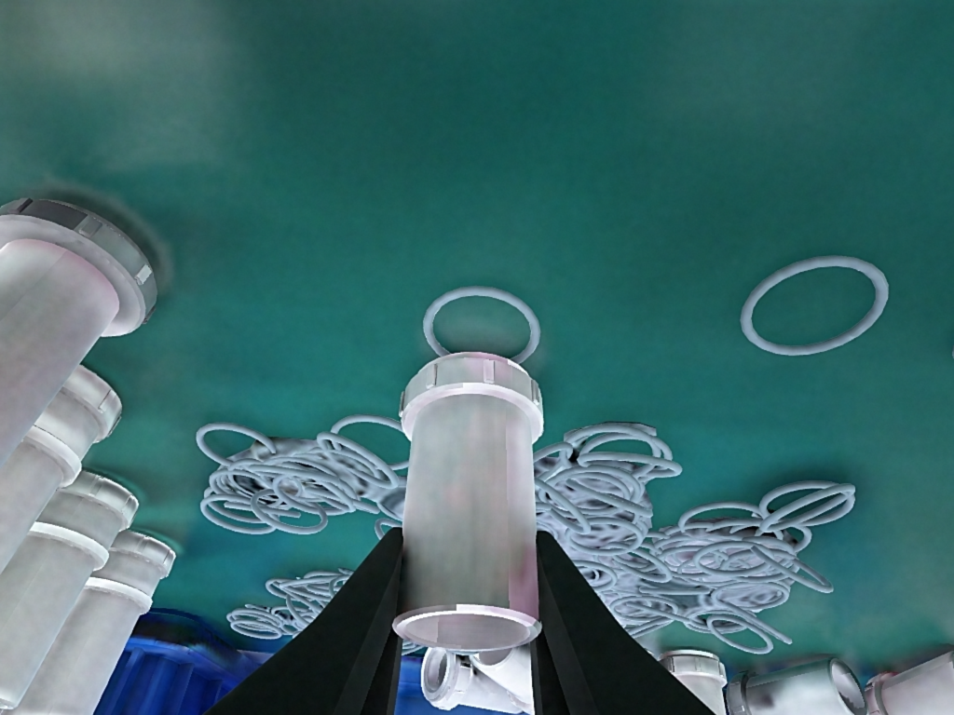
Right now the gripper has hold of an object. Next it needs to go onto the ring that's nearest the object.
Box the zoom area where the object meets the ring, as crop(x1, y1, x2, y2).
crop(240, 185, 770, 715)
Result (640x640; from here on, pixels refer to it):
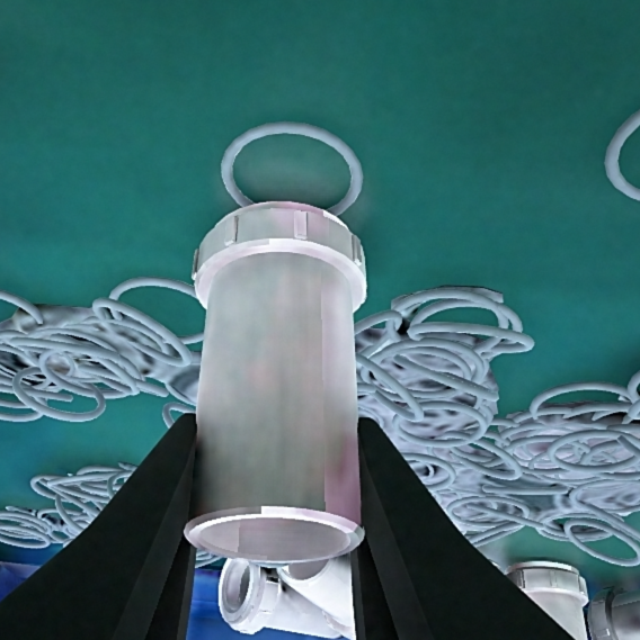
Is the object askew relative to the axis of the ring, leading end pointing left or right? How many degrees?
Left, 4.8 degrees
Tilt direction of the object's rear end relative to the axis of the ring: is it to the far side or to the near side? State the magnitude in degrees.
Far side, 1.3 degrees
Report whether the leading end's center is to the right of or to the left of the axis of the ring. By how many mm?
Left, 0.1 mm
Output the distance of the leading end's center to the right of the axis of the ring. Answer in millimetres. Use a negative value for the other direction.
-0.1
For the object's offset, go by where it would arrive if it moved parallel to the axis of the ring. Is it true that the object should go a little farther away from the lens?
No
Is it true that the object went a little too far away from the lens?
Yes
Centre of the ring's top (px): (290, 180)
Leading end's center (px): (281, 246)
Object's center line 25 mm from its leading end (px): (278, 370)
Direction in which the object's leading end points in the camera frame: [0.02, -0.76, 0.65]
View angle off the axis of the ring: 45.8 degrees
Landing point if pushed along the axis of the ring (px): (283, 234)
